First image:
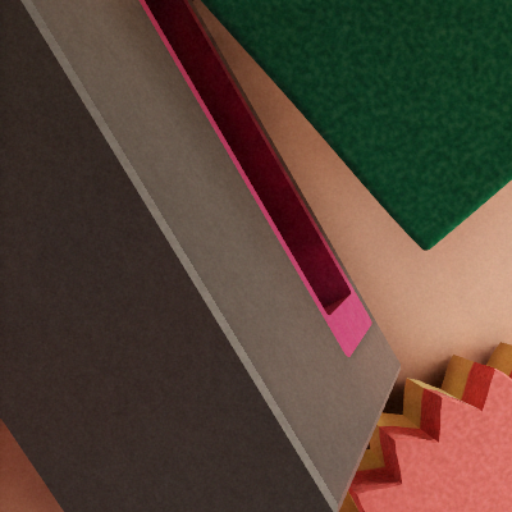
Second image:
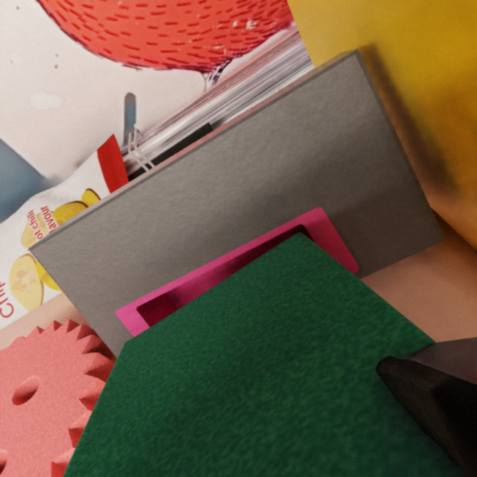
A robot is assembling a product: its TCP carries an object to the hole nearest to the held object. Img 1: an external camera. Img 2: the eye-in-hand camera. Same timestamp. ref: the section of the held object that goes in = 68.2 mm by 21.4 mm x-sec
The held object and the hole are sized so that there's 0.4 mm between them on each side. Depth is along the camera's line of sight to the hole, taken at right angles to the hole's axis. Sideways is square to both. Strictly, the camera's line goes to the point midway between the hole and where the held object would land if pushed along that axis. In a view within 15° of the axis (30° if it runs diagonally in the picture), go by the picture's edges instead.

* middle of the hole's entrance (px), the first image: (248, 143)
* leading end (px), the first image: (308, 105)
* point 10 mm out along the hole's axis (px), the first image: (294, 117)
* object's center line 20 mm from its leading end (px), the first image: (388, 30)
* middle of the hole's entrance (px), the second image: (231, 291)
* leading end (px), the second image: (230, 311)
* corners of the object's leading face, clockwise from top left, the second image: (123, 342), (302, 227), (336, 281), (162, 391)
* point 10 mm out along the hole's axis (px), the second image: (229, 306)
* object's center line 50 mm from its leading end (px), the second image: (241, 400)
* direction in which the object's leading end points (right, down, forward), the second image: [-0.06, -0.19, 0.98]
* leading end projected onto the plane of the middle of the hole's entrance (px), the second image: (233, 291)
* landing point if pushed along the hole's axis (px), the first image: (246, 139)

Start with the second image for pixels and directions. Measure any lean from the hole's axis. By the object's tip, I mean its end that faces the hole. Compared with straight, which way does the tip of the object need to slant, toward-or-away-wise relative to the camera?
Toward the camera

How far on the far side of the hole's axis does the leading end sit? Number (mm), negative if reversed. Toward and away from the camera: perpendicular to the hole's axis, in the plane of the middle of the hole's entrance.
-0.4

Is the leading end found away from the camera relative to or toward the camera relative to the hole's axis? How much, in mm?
toward, 0.4 mm

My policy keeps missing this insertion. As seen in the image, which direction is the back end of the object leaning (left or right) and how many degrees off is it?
Right, 6 degrees

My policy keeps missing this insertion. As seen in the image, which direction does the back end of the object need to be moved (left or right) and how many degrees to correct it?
Left, 6 degrees

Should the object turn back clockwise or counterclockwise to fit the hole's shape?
clockwise

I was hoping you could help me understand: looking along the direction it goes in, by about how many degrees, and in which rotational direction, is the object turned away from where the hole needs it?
2° counterclockwise

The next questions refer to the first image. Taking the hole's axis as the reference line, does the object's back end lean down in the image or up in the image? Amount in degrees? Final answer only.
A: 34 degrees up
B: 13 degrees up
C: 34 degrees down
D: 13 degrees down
B

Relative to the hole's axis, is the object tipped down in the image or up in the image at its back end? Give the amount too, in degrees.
up, 13 degrees
